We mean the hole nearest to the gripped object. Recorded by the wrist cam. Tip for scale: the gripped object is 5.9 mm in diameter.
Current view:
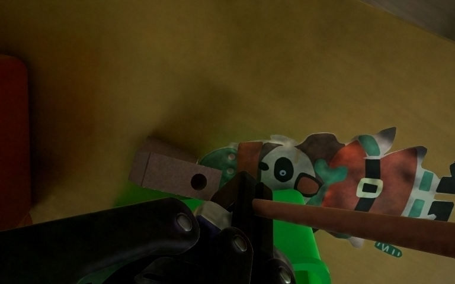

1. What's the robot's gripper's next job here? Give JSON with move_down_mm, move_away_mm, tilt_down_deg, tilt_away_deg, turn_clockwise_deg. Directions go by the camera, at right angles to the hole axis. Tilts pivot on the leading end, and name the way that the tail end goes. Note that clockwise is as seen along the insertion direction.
{"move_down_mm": -6.0, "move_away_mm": -9.0, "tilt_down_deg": 4, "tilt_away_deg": 1, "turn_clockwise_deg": 0}

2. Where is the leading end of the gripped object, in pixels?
(214, 200)

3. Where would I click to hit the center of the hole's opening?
(198, 182)

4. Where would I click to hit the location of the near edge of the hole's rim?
(191, 179)

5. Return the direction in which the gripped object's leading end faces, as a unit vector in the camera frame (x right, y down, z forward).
[-0.40, 0.09, 0.91]

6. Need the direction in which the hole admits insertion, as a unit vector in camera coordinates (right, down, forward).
[-0.39, 0.03, 0.92]

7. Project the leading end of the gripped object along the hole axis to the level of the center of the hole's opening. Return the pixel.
(212, 199)

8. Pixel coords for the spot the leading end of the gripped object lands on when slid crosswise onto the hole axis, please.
(200, 182)
